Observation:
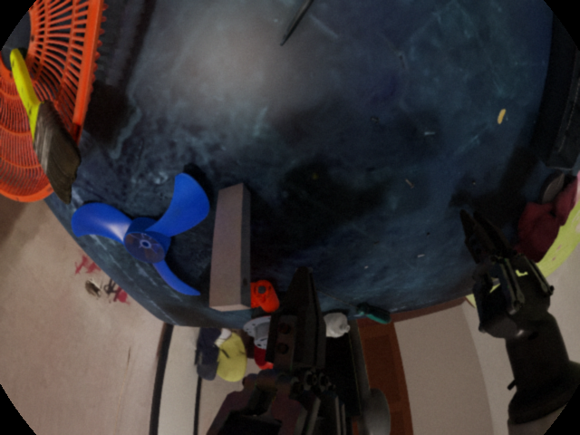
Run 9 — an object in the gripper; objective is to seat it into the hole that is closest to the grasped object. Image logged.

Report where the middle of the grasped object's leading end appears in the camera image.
(295, 274)
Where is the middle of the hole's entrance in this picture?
(245, 282)
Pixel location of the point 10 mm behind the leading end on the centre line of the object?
(311, 269)
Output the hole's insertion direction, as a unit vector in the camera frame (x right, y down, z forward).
[-0.95, 0.23, 0.19]
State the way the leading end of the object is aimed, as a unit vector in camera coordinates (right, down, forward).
[-0.93, 0.31, 0.18]
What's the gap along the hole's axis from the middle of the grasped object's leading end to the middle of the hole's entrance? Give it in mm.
34.3 mm
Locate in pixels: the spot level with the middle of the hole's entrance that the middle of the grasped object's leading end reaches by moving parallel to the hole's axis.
(246, 282)
